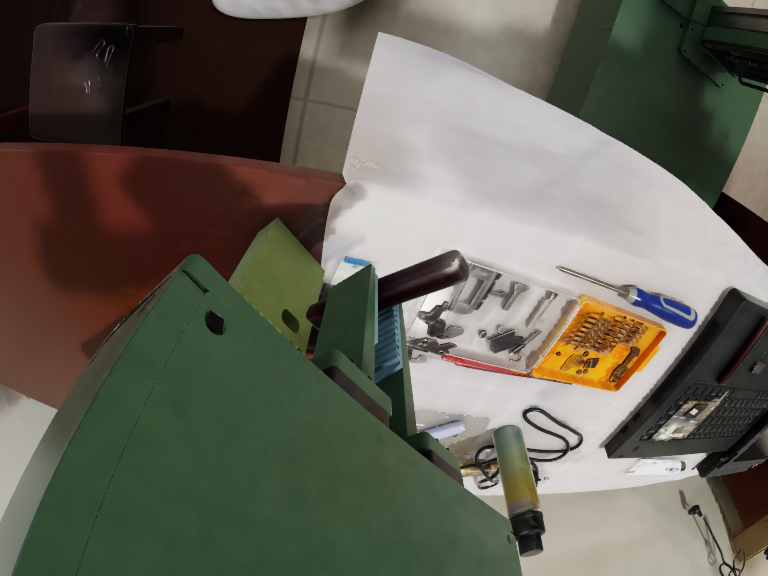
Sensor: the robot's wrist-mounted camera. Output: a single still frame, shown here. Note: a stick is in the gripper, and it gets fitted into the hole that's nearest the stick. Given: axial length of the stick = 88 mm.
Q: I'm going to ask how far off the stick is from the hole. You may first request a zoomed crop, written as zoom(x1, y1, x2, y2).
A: zoom(260, 280, 360, 380)
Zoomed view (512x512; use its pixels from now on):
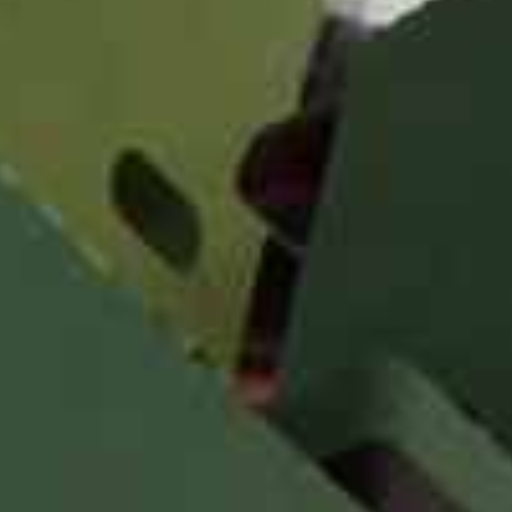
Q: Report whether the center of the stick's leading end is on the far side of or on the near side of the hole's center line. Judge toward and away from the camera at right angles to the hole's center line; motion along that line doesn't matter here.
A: near side
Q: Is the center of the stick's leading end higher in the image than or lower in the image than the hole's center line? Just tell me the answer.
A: lower
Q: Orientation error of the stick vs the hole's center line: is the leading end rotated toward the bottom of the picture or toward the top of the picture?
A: up
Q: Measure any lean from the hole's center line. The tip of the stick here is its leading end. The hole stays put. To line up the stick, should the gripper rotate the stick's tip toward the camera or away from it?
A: Rotate the tip 14° toward the camera.
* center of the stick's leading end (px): x=268, y=197
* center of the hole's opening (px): x=156, y=210
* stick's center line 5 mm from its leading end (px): x=302, y=185
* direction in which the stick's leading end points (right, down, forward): [-0.79, 0.29, 0.53]
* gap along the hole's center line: 1.75 cm
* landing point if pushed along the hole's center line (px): x=147, y=268
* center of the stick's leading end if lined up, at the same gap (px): x=275, y=138
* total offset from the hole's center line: 0.89 cm
